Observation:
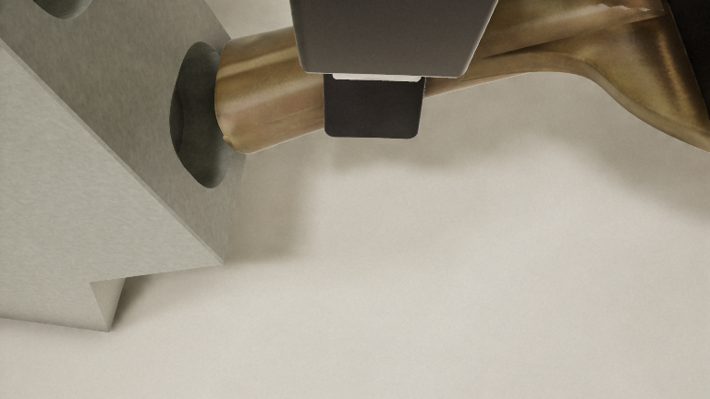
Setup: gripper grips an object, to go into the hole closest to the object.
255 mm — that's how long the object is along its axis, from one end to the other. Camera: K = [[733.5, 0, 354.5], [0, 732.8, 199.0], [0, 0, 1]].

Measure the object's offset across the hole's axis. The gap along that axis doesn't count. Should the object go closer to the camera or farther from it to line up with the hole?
Closer
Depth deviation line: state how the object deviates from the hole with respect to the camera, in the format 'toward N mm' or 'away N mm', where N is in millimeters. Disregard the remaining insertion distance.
away 9.6 mm
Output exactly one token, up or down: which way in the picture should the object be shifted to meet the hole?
down
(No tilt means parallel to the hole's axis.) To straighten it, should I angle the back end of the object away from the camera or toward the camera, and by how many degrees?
Toward the camera, 3 degrees
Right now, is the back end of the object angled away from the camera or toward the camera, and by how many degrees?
Away from the camera, 3 degrees
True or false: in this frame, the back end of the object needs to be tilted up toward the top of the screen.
False
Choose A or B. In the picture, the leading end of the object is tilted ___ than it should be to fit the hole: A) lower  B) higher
A
